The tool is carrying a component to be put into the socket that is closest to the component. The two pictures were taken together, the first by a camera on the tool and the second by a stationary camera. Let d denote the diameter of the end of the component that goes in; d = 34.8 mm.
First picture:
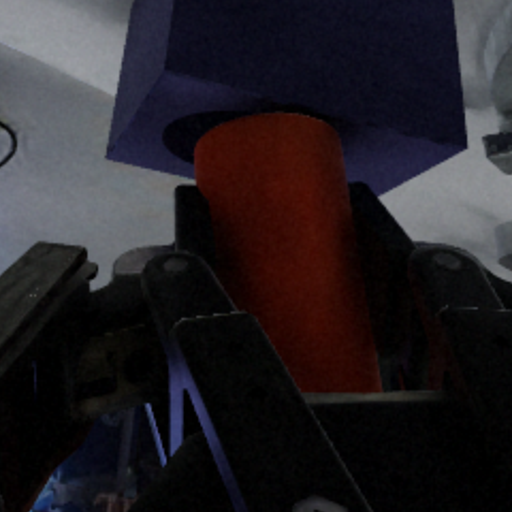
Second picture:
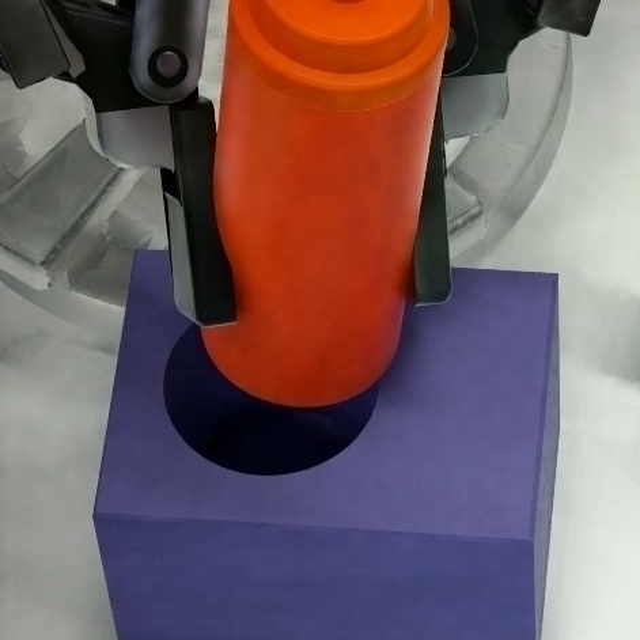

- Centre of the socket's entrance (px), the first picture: (236, 145)
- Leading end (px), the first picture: (266, 144)
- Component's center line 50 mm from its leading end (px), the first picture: (290, 368)
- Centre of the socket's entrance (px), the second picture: (271, 382)
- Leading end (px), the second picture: (299, 329)
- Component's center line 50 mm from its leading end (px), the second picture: (322, 149)
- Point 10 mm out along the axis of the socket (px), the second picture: (267, 351)
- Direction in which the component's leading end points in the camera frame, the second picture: [-0.12, 0.58, 0.81]
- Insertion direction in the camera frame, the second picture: [0.01, 0.53, 0.85]
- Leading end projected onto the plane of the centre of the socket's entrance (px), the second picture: (300, 337)
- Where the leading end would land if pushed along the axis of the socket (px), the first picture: (266, 134)
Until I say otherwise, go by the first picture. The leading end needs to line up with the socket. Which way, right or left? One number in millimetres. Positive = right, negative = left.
-7
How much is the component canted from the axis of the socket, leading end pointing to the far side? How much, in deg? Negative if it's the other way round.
+1
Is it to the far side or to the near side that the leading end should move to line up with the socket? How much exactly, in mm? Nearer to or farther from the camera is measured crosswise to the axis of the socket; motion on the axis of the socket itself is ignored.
Far side, 7 mm
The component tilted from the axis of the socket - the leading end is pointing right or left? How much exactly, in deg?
Left, 8°
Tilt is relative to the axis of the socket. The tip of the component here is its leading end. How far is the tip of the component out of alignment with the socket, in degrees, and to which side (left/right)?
8 degrees, left
